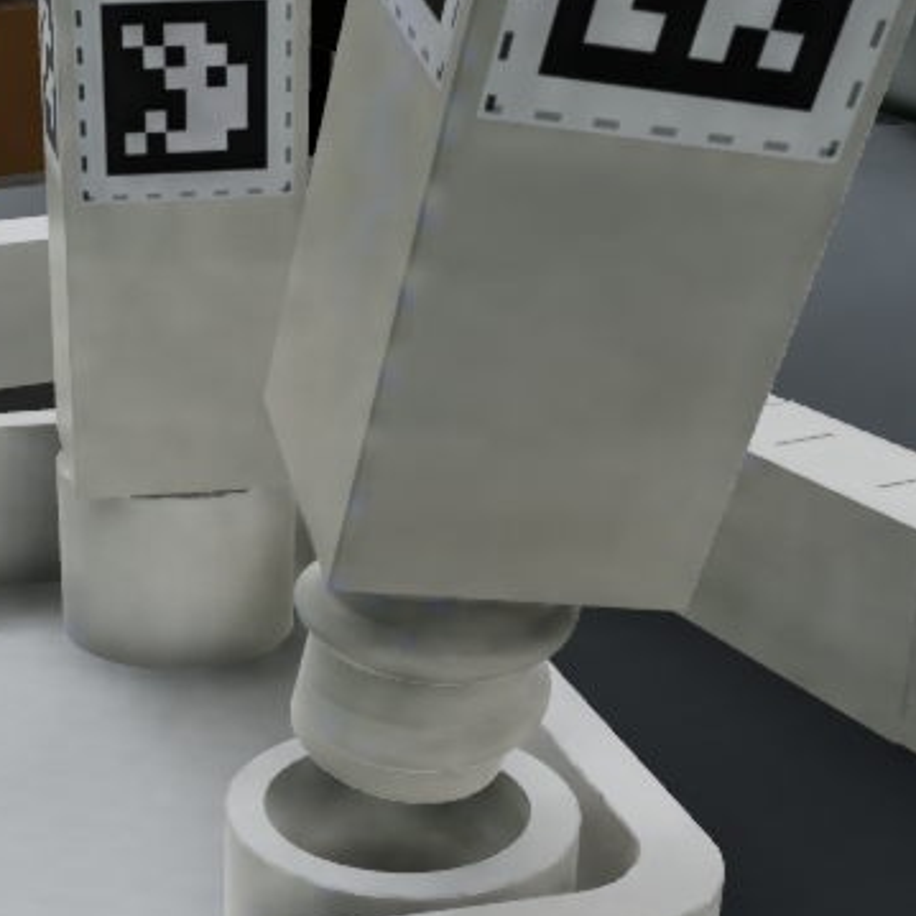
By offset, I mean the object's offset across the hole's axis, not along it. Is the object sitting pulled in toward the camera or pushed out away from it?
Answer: Pushed out away from the camera, 2.0 mm.
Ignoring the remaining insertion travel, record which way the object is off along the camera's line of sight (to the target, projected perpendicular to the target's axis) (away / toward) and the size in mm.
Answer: Away, 2.0 mm
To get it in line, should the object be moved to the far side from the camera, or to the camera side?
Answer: To the camera side, 2.0 mm.
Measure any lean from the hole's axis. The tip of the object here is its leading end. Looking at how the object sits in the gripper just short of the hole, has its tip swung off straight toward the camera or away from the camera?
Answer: Its tip has swung 9.6° away from the camera.
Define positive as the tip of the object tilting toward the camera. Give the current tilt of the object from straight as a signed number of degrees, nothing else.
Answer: -9.6
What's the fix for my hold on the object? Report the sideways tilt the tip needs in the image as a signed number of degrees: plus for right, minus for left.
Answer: 11.1°
